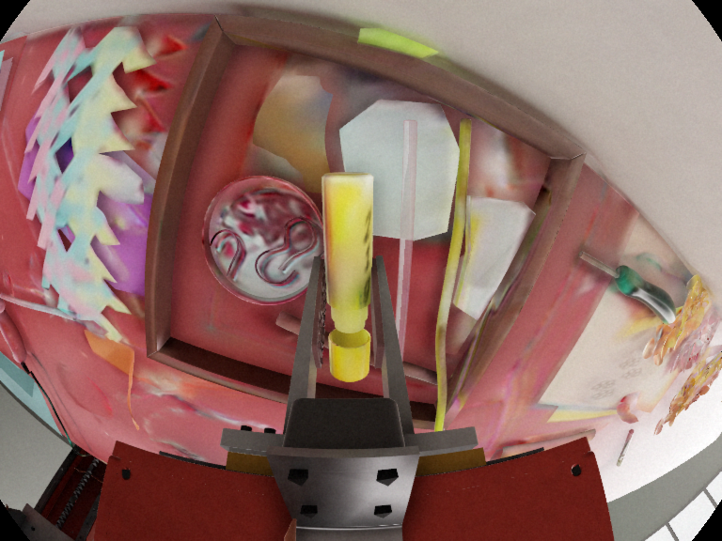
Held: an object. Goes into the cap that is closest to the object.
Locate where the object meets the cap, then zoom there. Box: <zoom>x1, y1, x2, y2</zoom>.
<zoom>260, 180, 440, 360</zoom>
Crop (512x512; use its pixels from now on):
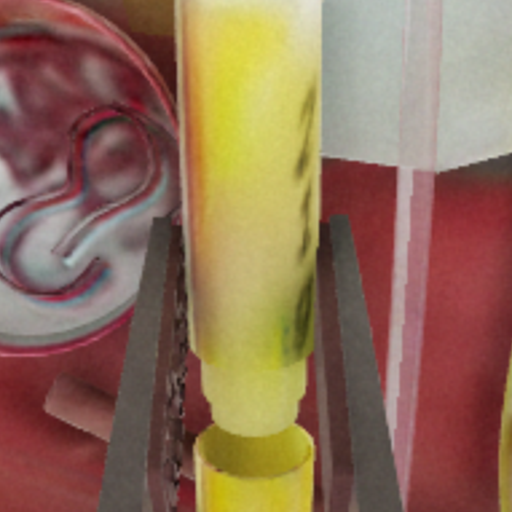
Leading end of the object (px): (254, 411)
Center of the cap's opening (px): (254, 446)
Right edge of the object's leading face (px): (298, 411)
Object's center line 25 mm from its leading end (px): (252, 298)
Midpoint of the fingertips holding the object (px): (251, 260)
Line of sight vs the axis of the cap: 55.4°
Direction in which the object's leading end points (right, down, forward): [0.00, 0.92, 0.39]
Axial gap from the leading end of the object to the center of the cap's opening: 7 mm
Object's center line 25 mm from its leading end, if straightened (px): (255, 297)
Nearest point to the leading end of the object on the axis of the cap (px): (254, 416)
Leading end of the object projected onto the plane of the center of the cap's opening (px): (254, 441)
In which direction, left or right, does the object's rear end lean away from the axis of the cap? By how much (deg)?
1.2° left
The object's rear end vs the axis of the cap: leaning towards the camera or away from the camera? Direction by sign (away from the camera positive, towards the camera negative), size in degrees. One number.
-1.4
